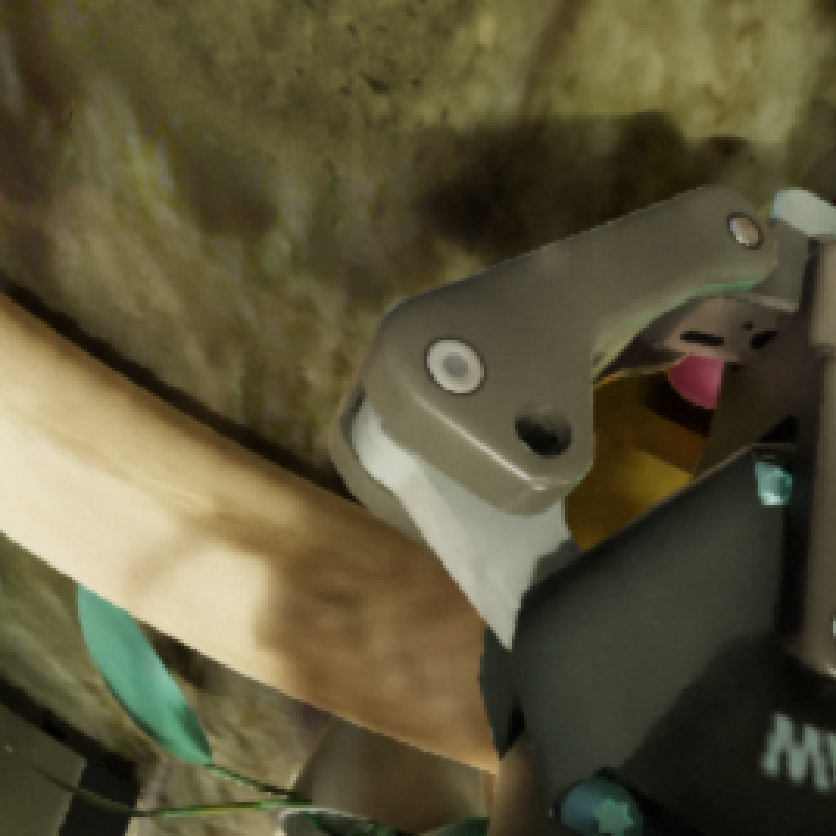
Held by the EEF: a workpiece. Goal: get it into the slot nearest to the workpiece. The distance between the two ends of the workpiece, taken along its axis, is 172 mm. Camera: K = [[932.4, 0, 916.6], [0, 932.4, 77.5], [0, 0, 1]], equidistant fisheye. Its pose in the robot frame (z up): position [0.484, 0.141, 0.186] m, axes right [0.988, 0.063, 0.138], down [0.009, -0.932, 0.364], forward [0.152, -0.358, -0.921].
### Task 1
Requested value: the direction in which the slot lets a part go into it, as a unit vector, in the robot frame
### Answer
[-0.56, -0.83, 0.00]
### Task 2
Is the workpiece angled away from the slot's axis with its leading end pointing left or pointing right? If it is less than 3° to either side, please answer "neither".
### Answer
neither
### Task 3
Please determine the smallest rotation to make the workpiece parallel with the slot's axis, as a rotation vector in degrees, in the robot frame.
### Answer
[10, -7, 5]
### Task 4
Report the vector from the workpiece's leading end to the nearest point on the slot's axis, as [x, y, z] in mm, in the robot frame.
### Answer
[-0.3, 0.2, 0.3]
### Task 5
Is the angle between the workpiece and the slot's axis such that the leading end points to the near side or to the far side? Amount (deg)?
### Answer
13° to the near side
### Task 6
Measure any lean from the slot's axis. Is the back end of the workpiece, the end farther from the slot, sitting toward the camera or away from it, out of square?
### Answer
Away from it
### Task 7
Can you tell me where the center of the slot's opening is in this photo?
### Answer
[681, 407]
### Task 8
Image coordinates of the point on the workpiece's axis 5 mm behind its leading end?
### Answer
[702, 382]
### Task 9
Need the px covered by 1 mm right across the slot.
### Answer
5.0
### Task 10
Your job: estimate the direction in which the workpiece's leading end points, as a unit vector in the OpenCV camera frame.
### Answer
[-0.63, 0.77, -0.02]
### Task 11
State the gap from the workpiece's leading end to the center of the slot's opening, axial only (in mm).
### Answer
2.3
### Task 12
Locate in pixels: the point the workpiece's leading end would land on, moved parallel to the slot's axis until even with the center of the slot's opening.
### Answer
[682, 407]
